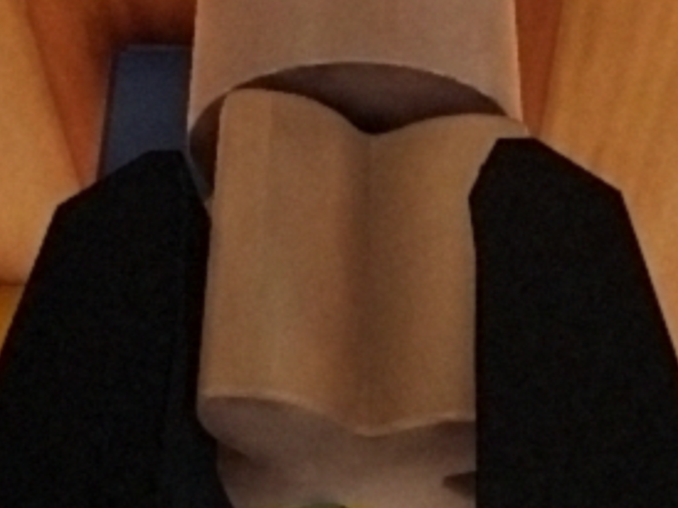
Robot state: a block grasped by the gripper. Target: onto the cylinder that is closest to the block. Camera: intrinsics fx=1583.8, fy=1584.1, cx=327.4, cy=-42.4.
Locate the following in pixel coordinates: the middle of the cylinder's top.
(354, 154)
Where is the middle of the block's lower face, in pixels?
(353, 175)
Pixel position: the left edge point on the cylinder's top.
(185, 152)
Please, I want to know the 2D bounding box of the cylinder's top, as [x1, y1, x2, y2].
[187, 63, 524, 230]
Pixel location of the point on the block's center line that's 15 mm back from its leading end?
(349, 342)
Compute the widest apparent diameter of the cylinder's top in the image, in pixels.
336
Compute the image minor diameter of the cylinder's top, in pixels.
167
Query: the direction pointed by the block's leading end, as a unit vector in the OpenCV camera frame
[0.03, -0.79, 0.61]
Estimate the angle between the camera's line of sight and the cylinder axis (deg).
61
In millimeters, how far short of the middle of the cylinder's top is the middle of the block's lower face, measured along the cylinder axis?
2.5 mm
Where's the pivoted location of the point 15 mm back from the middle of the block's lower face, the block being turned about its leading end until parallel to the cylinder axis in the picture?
(352, 344)
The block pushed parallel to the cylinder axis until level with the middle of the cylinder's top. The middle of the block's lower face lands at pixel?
(354, 149)
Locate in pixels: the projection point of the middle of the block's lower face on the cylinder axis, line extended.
(354, 180)
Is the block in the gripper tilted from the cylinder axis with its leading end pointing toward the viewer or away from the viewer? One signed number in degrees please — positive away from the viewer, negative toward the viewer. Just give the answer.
+1
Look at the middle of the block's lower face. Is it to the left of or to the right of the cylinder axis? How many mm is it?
0.0 mm
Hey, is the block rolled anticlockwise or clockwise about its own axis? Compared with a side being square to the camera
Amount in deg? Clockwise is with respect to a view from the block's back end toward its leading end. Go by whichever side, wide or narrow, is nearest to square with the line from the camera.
10° clockwise
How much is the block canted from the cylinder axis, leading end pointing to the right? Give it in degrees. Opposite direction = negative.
+1
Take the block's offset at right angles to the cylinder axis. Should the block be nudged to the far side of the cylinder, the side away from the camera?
Yes
